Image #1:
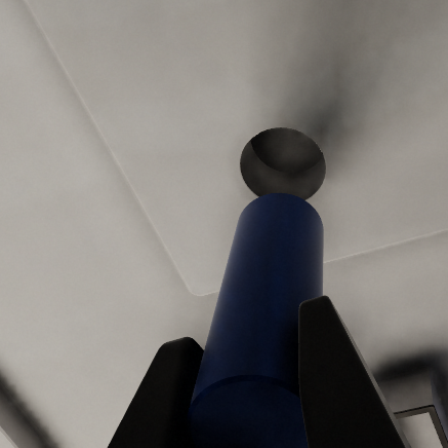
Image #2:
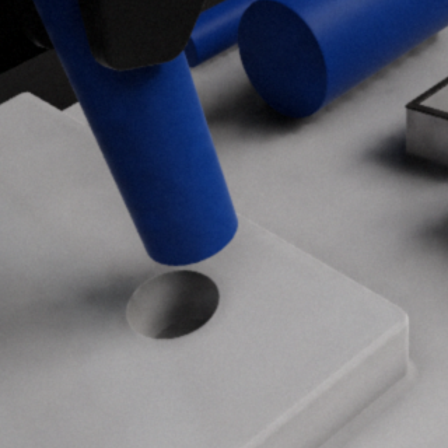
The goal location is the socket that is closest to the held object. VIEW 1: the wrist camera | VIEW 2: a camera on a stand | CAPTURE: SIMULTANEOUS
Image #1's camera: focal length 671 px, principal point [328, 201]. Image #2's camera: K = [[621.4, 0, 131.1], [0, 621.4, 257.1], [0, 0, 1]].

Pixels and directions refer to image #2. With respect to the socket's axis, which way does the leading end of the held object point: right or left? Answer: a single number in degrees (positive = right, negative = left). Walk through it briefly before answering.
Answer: Leading end at [191, 234]
20 mm back along its center line: [152, 133]
If it were straight, that would be at [162, 132]
The difference has a component of 9.9 px left
At about 6.77 px/mm, that's 9.9 / 6.77 = 1.5 mm
Its back end leans asin(1.5 / 20) = 4° that way, so its leading end points right
So: +4
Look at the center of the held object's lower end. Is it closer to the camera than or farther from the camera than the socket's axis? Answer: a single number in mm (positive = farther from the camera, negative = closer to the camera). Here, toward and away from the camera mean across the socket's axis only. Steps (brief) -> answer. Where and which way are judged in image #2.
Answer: Image #2: leading end at [191, 234], socket at [171, 302]
Image #1: leading end at [280, 230], socket at [283, 167]
Let g be the gap along the axis, d the offset away from image #2's camera, and s the offset to the right in image #2
s ≈ 6.7 mm
In image #2 it looks 9.7 mm out along the axis: 0.73 g + 0.69 d - 0.03 s = 9.7
In image #1 it looks 2.0 mm across the axis (right is positive): 0.99 d + 0.13 s = 2.0
Solving: g = 12.5 mm, d = 1.1 mm
So: +1.1
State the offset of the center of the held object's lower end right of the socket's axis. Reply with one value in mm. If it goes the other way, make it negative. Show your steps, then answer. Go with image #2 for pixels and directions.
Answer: Leading end at [191, 234], socket at [171, 302]
Gap along the axis ≈ 12.5 mm
Pushed straight in, it lands at [206, 287]
Its miss has a component of 37.4 px right
Scale that way ≈ 5.57 px/mm
Offset = 37.4 / 5.57 = 6.7 mm
So: +6.7
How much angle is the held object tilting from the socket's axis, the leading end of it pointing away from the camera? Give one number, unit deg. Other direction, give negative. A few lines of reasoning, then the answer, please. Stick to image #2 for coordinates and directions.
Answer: If it were straight, the held object would be seen about 52° from end-on
It's seen about 54° from end-on
Its back end leans 54 - 52 = 2° farther from the camera, so its leading end points closer to the camera
So: -2
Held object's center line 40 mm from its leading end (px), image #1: [260, 376]
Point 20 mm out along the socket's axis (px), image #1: [271, 221]
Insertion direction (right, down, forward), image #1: [0.04, -0.50, 0.86]
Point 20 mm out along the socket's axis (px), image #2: [142, 215]
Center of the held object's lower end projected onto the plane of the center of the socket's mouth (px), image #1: [286, 197]
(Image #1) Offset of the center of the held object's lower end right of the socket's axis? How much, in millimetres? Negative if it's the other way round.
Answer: +1.9
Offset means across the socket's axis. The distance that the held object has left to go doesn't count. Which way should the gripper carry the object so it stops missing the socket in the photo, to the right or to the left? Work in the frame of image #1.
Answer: It should carry it to the left.
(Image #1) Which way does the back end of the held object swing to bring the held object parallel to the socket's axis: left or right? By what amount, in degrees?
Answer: Left, 1°
